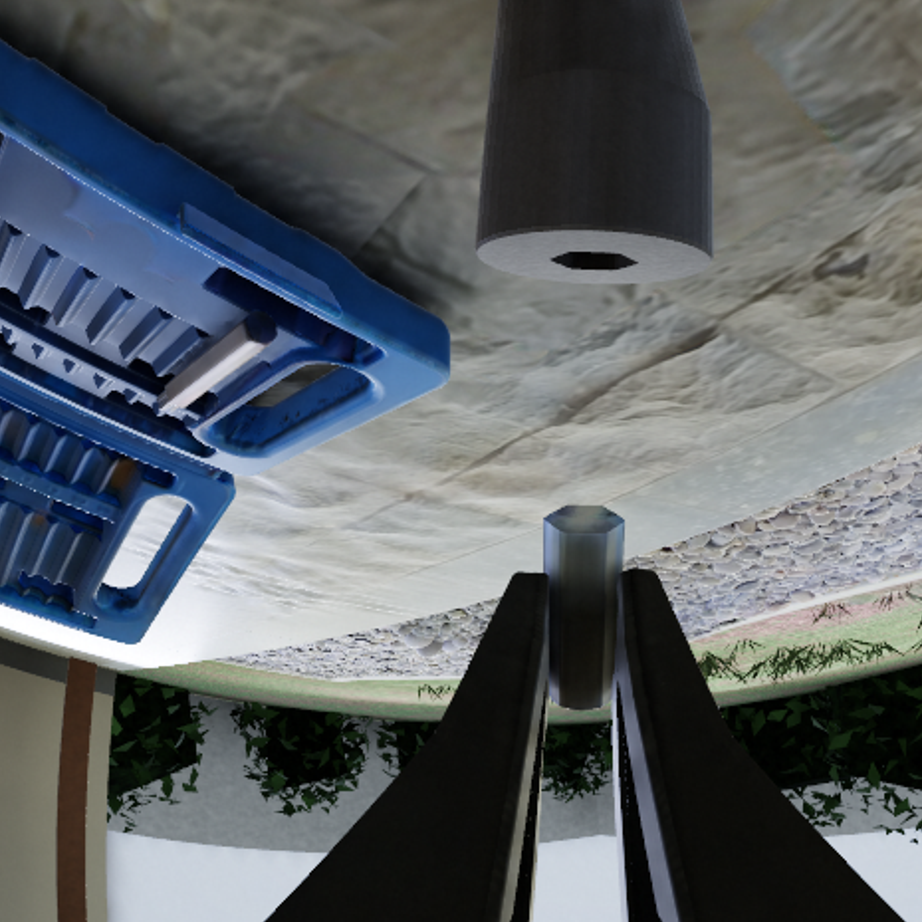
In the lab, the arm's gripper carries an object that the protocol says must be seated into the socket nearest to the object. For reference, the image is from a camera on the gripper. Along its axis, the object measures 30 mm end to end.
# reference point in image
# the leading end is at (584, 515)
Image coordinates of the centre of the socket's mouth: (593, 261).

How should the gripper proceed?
Tilt the object's tail end 14° toward the viewer, pivoting on its leading end. Shift the object 2.0 mm toward the viewer. Then guide it straight in.
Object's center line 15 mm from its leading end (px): (582, 611)
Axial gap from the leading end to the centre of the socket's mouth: 34.8 mm
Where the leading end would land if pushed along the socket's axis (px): (592, 264)
